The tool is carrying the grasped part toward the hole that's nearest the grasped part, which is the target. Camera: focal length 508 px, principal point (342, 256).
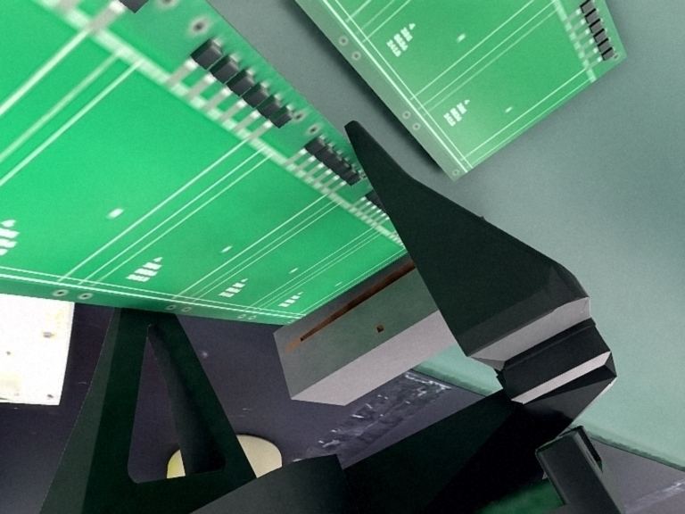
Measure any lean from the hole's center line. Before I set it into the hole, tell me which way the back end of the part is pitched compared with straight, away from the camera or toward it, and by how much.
Toward the camera by 14°
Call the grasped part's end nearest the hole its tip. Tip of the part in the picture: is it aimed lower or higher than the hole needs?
higher
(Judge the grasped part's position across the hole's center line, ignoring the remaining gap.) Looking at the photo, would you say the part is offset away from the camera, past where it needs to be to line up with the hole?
Yes
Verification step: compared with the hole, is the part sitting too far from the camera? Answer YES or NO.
YES
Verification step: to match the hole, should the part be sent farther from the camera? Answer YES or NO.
NO
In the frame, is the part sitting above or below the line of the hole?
Above
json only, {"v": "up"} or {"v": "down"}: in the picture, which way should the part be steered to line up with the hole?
{"v": "down"}
